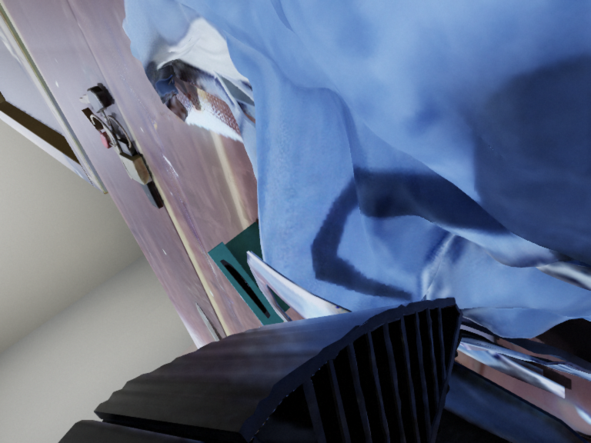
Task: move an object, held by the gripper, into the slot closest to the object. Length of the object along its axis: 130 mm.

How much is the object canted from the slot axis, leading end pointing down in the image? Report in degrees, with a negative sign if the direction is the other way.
-9.3

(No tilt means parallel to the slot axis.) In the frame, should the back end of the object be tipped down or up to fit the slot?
up

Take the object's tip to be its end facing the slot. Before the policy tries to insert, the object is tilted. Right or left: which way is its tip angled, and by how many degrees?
Left, 16.1 degrees

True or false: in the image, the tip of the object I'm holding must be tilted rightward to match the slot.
True

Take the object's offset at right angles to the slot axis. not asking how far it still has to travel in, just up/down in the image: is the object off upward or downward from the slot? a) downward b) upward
a

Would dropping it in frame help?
No

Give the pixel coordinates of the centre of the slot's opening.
[246, 287]

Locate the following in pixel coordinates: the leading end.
[264, 293]

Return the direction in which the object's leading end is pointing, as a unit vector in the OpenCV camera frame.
[-0.41, -0.02, 0.91]

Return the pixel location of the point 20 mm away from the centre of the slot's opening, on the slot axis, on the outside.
[247, 287]

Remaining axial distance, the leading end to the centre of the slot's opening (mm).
Can't tell exactly when looking along the axis: about 100 to 130 mm. A side view would settle it.

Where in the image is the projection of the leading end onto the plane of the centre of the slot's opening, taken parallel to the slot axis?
[252, 289]
